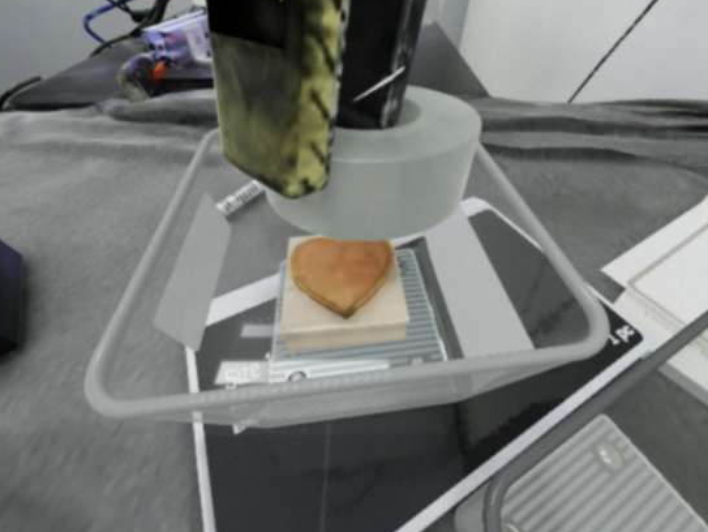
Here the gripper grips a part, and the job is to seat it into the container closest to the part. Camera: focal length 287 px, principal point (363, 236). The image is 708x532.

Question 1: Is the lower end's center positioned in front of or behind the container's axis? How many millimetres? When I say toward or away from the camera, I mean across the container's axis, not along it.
3.0 mm behind
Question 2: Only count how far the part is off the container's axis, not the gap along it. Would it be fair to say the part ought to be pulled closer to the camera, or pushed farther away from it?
pulled
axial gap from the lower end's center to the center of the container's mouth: 3.8 mm
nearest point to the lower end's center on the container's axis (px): (345, 185)
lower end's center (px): (364, 178)
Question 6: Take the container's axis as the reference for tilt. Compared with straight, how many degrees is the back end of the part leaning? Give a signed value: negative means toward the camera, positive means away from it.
+7°
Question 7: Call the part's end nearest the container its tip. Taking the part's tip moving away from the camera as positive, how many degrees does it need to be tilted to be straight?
7°
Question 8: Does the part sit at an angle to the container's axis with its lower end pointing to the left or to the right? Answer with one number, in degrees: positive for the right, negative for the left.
-1
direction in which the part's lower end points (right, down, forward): [-0.01, 0.76, 0.65]
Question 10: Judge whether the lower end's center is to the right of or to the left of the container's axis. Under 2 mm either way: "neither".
right
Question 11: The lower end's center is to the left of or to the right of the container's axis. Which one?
right
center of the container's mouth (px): (345, 196)
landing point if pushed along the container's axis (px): (364, 189)
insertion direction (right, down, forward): [0.01, 0.67, 0.74]
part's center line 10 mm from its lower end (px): (364, 144)
